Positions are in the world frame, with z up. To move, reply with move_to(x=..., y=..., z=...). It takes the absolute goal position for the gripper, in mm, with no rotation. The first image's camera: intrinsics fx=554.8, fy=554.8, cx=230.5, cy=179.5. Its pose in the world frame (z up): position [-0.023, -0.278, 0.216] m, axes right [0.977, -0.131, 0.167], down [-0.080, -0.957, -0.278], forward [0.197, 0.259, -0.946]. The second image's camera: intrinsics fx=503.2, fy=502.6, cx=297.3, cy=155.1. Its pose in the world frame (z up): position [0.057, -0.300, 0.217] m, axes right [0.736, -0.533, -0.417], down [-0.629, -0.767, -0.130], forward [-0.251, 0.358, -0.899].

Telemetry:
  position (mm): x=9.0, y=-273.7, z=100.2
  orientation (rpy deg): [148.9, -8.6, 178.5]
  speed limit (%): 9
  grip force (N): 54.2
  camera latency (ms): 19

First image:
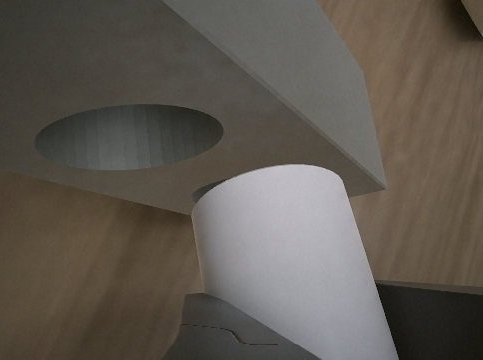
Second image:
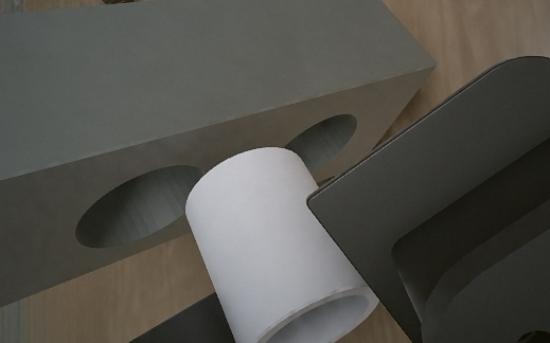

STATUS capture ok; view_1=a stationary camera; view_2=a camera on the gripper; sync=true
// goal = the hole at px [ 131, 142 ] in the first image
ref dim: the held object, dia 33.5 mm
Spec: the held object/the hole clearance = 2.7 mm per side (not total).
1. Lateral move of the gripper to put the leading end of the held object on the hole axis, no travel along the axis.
move_to(x=-18.9, y=-273.7, z=103.1)
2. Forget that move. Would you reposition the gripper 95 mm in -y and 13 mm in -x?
move_to(x=-4.0, y=-368.7, z=100.2)
